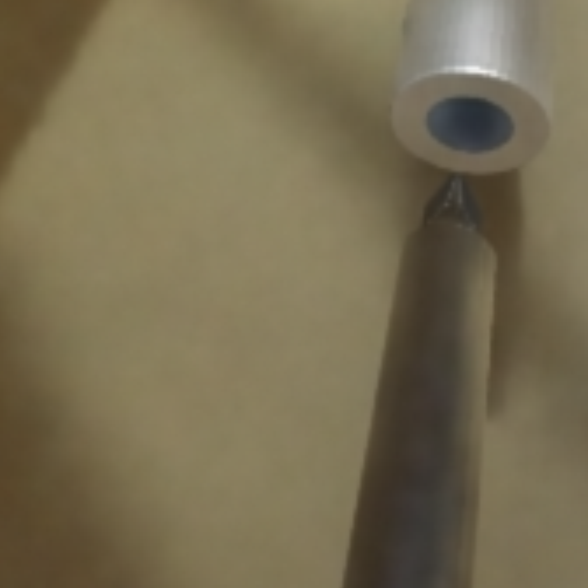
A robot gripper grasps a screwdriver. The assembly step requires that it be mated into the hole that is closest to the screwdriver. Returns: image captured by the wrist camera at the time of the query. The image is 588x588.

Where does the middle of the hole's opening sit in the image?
(469, 125)
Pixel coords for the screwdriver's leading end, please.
(457, 175)
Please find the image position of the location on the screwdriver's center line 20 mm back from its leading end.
(439, 328)
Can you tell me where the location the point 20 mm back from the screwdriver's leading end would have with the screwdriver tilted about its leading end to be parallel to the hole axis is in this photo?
(435, 350)
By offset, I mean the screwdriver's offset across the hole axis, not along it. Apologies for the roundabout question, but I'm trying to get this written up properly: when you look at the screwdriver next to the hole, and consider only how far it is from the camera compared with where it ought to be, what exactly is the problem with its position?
It's too close to the camera
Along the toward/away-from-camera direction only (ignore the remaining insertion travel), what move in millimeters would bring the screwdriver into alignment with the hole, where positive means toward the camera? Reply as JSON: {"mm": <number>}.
{"mm": -1.6}
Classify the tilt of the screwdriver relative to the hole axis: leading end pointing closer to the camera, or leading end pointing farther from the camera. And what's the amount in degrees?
11° farther
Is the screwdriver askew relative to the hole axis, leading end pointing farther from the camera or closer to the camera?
farther
